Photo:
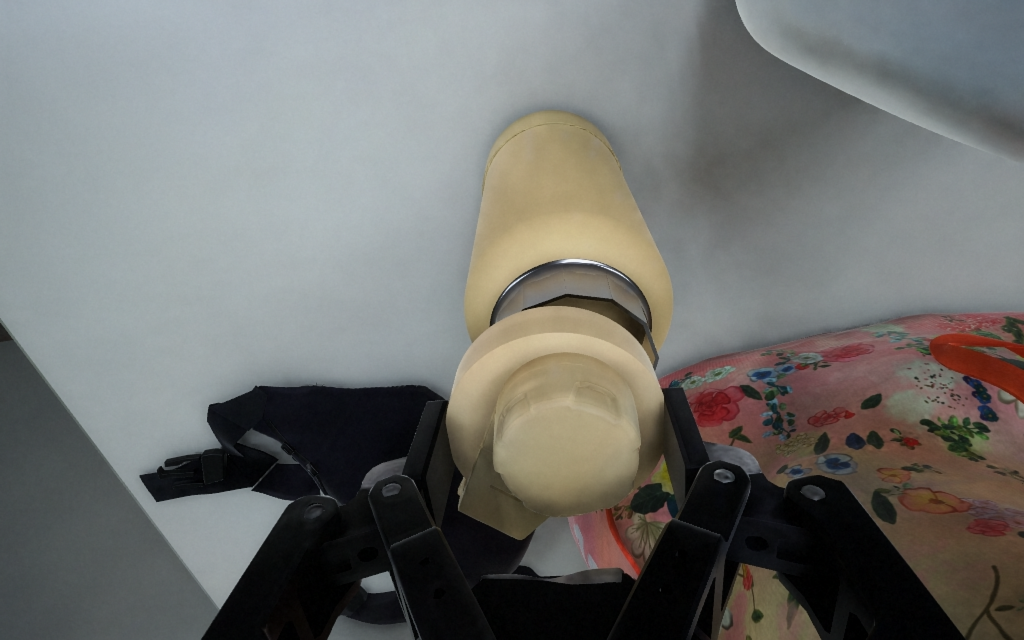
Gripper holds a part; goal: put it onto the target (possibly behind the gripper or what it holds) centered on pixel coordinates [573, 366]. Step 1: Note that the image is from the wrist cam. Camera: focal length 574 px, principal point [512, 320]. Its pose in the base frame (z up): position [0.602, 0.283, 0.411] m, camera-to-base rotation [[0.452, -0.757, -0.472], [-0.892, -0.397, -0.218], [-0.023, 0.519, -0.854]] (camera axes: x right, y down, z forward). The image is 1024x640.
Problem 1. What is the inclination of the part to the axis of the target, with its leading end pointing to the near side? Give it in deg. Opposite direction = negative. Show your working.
If it were straight, the part would be seen about 39° from end-on
It's seen about 33° from end-on
Its tail end leans 39 - 33 = 6° to the near side, so its leading end points to the far side
So: -6
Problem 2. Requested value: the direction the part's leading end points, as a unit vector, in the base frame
[-0.09, -0.06, -0.99]
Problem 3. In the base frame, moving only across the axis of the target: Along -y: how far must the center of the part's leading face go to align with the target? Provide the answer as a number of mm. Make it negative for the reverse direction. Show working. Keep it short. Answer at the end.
Move right ≈ 8.1 mm, along [0.56, -0.83, 0.00]
Move to the far side ≈ 3.5 mm, along [-0.83, -0.56, 0.00]
y: 8.1 × -0.83 + 3.5 × -0.56 = -8.7 mm
So: 8.7
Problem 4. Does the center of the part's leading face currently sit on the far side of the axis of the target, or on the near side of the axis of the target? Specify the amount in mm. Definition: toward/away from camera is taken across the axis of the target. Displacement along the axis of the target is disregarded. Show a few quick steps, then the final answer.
Leading end at [554, 398], target at [573, 366]
Gap along the axis ≈ 22.1 mm
Pushed straight on, it lands at [551, 360]
Its miss has a component of 7.7 px to the near side
Scale that way ≈ 2.17 px/mm
Offset = 7.7 / 2.17 = 3.5 mm
So: 3.5 mm to the near side
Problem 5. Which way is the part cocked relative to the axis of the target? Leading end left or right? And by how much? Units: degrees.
0°
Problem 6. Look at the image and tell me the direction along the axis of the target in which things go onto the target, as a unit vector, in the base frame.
[0.00, 0.00, -1.00]
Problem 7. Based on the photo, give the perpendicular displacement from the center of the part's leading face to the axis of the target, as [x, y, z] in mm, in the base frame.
[1.5, -8.7, 0.0]
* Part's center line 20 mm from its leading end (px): [555, 433]
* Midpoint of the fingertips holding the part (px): [555, 407]
